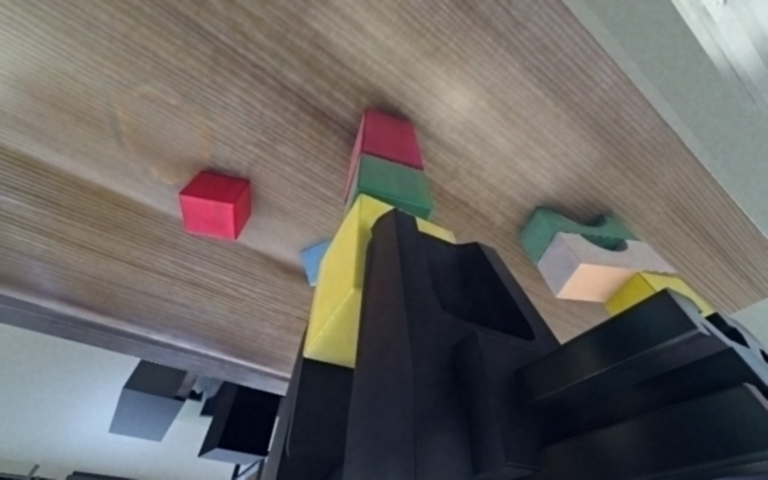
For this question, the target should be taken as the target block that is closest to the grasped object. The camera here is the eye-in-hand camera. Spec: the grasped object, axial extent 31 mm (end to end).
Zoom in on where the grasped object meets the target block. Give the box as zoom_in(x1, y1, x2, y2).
zoom_in(250, 80, 500, 330)
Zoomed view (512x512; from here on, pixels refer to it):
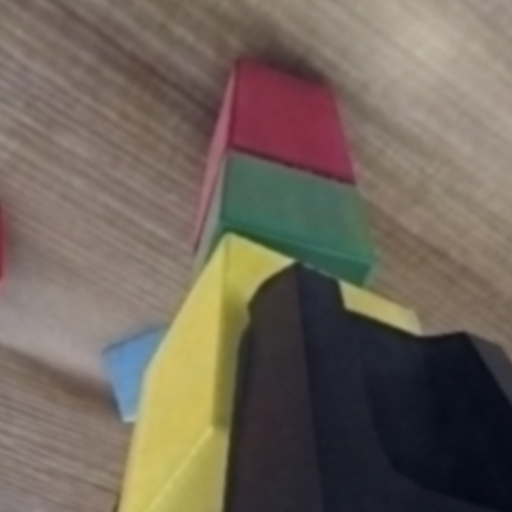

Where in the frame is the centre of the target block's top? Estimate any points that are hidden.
(275, 307)

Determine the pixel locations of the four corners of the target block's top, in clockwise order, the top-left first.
(217, 218), (381, 262), (322, 379), (180, 347)

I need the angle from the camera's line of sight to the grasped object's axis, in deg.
44°

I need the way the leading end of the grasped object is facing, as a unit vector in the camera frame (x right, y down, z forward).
[-0.01, -0.68, 0.73]

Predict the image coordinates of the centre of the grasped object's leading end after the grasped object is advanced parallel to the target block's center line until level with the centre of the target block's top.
(272, 253)

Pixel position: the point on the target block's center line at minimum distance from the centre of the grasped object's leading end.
(277, 400)

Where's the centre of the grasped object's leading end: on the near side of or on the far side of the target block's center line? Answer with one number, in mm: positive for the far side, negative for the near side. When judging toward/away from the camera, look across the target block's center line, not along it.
-11.6

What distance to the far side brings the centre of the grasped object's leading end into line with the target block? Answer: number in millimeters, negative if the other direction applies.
11.6

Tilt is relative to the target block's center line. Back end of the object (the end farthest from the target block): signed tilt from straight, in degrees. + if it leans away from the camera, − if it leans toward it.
4°

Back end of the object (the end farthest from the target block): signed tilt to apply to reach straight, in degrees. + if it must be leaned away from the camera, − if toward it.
-4°

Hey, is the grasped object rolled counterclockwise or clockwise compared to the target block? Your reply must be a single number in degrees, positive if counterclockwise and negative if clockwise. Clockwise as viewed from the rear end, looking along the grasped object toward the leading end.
-11

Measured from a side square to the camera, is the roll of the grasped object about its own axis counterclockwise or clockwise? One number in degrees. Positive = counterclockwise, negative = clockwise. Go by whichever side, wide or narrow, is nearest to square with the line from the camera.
-29
